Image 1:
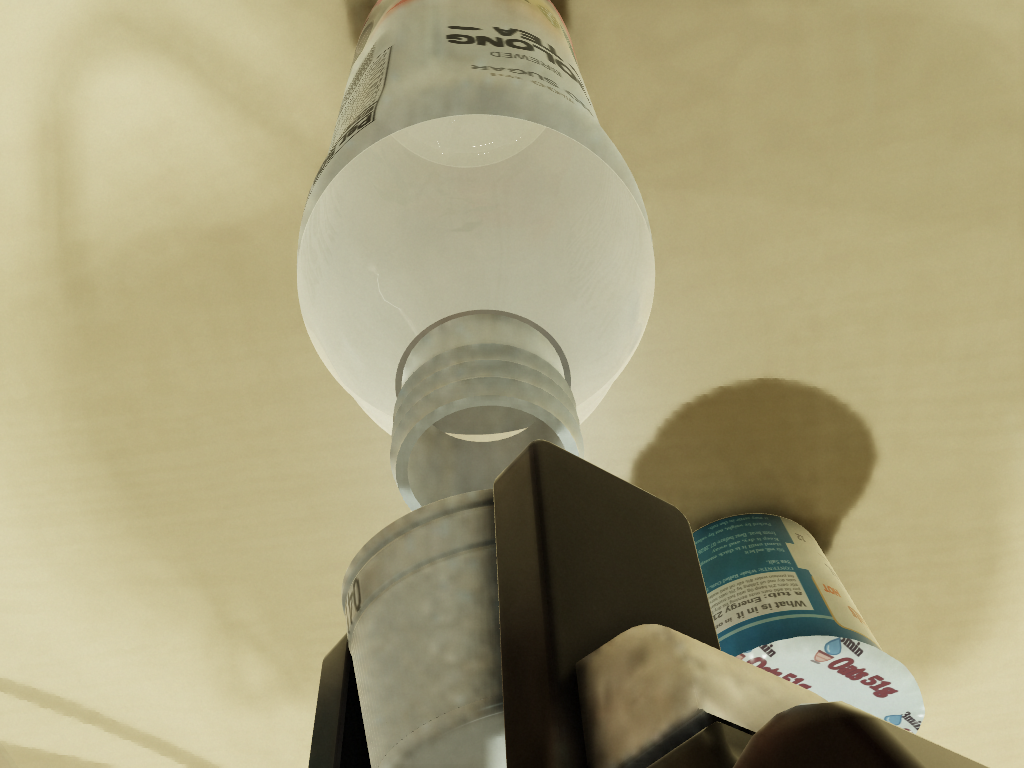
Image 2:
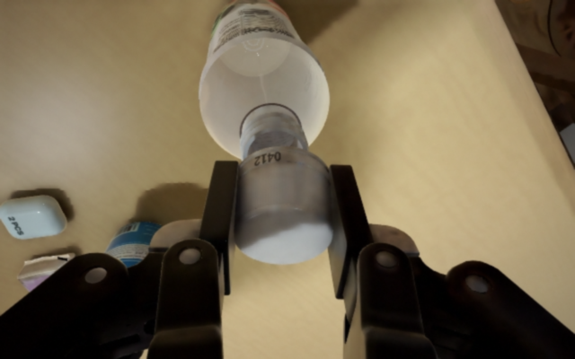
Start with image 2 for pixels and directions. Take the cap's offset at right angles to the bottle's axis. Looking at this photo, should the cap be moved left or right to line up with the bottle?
It should be moved left.
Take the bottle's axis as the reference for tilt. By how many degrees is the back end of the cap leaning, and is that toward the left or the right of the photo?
8°, toward the left.
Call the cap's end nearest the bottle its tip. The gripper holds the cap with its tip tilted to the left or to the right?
The tip is tilted to the right.
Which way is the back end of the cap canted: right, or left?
It's canted left.
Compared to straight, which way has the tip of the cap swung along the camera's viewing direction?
Toward the camera
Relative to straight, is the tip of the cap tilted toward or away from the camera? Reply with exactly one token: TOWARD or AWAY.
TOWARD
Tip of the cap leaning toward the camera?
Yes
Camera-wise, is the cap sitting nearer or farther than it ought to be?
nearer
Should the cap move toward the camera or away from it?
away
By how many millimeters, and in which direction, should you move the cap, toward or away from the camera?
2 mm away from the camera
